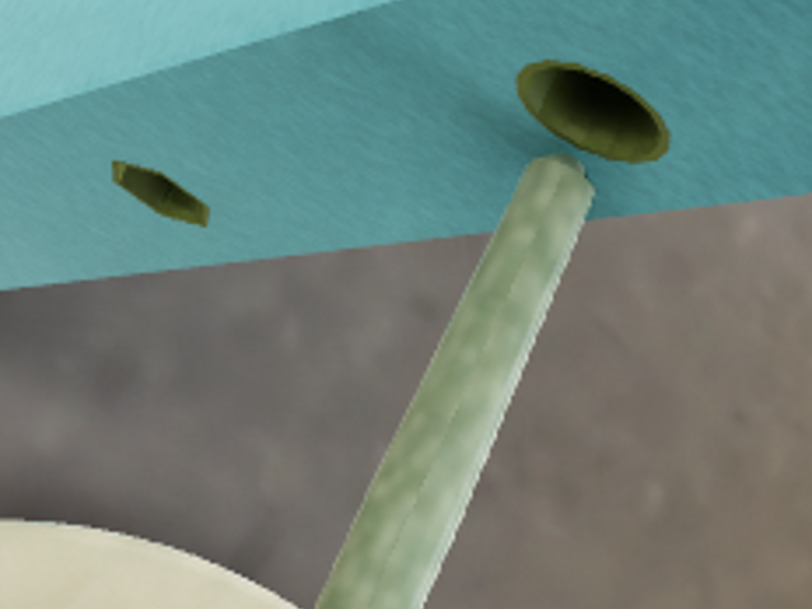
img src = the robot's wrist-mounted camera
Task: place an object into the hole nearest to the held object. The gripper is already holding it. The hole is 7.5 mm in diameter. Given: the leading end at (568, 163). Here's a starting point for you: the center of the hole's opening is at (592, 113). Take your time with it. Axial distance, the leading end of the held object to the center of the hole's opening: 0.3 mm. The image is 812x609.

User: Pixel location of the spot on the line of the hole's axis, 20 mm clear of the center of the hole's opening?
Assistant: (436, 460)

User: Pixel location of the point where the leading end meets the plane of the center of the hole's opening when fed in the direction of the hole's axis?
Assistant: (569, 159)

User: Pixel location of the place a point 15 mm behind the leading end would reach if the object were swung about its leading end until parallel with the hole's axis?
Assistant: (457, 408)

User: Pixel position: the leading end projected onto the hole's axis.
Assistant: (590, 117)

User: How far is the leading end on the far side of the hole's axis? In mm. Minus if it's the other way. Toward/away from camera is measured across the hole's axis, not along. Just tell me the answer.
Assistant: 6.0

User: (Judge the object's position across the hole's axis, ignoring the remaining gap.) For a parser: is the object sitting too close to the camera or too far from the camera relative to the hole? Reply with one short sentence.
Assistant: It is too far from the camera.

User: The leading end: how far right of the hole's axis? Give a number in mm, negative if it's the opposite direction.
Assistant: -0.1
